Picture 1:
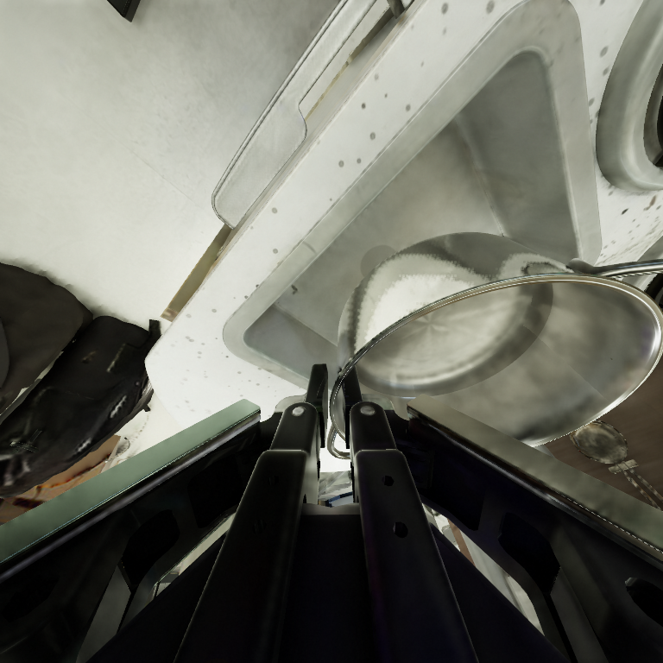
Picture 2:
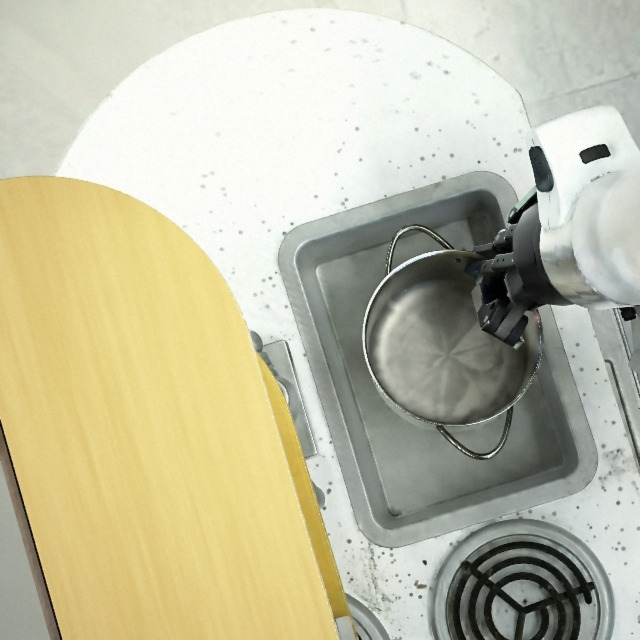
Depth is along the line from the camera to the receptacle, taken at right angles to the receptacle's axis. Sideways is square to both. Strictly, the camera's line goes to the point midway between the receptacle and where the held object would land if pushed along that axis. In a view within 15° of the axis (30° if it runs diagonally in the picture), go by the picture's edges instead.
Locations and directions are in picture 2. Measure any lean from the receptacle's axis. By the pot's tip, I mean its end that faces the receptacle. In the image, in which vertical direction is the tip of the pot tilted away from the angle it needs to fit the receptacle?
Down
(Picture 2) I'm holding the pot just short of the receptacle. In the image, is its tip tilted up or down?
Down
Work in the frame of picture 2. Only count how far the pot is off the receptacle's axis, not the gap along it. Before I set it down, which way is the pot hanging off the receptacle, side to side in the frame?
Right
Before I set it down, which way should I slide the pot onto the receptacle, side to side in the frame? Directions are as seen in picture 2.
Left
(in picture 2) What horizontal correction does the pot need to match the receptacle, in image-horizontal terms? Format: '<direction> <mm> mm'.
left 8.8 mm
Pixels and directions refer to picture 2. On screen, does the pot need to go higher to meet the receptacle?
Yes
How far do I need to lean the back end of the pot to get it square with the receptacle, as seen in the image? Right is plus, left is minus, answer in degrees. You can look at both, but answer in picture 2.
-3°
